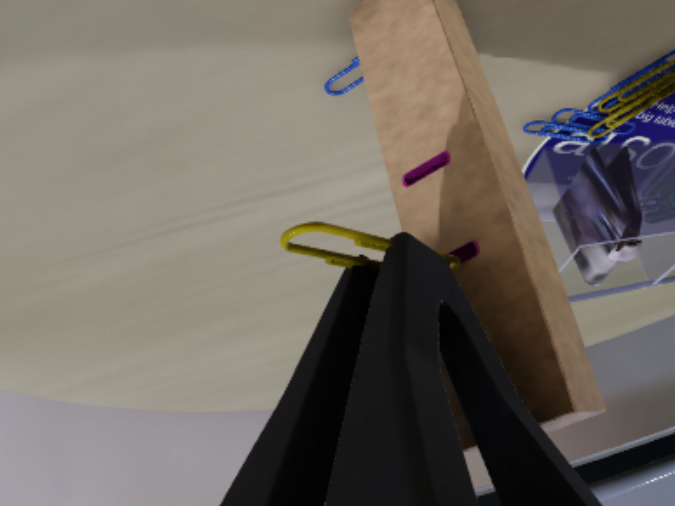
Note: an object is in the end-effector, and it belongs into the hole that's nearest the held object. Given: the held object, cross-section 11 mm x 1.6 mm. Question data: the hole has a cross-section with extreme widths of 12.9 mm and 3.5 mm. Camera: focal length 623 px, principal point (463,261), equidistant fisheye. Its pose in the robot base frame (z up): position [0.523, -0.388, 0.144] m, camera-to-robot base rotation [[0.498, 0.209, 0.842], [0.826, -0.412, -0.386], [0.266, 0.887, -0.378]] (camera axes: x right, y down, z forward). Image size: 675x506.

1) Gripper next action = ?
Swing the object's tail end 4.6 degrees up in the image and 2.1 degrees farther from the camera, pivoting on its leading end. Move the object 3 mm up in the image. Then push it straight in.
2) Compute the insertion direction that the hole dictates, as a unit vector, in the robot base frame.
[1.00, 0.00, 0.00]
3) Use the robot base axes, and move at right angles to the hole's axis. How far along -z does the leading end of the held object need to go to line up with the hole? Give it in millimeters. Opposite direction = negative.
2
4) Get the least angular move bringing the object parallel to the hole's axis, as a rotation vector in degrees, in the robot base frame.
[0, -5, -2]
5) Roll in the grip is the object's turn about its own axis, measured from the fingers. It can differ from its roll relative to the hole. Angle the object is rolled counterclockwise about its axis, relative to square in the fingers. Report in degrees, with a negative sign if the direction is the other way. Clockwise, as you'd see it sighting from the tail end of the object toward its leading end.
-0.1
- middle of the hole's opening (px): (452,259)
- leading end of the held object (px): (449,271)
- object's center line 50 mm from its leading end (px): (285,236)
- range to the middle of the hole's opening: 13.9 cm
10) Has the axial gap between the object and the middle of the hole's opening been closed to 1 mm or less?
yes
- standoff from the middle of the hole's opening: 0 mm
